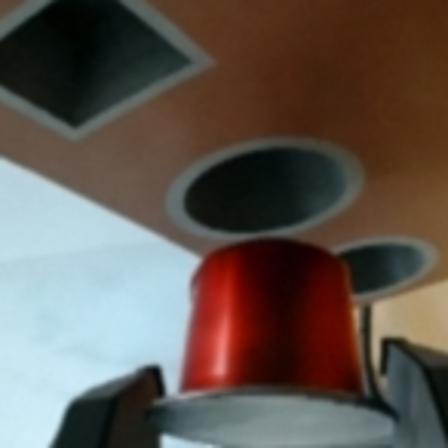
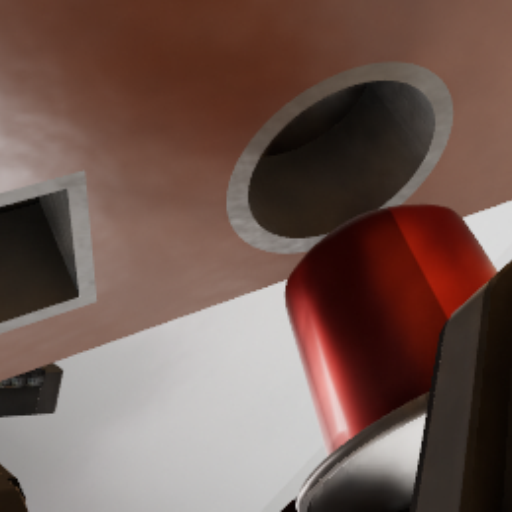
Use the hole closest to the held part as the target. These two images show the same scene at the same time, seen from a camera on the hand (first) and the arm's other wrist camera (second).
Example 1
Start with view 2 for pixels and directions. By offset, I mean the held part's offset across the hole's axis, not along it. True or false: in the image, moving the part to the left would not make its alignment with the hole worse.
False
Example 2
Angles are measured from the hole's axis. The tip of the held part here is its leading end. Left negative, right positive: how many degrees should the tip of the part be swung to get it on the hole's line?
-8.4°
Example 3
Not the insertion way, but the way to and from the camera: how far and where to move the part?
3.4 mm farther from the camera
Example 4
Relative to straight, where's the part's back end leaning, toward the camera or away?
It's leaning away from the camera.
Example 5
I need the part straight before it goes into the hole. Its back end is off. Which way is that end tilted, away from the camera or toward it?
Away from the camera.
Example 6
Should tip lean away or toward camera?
away
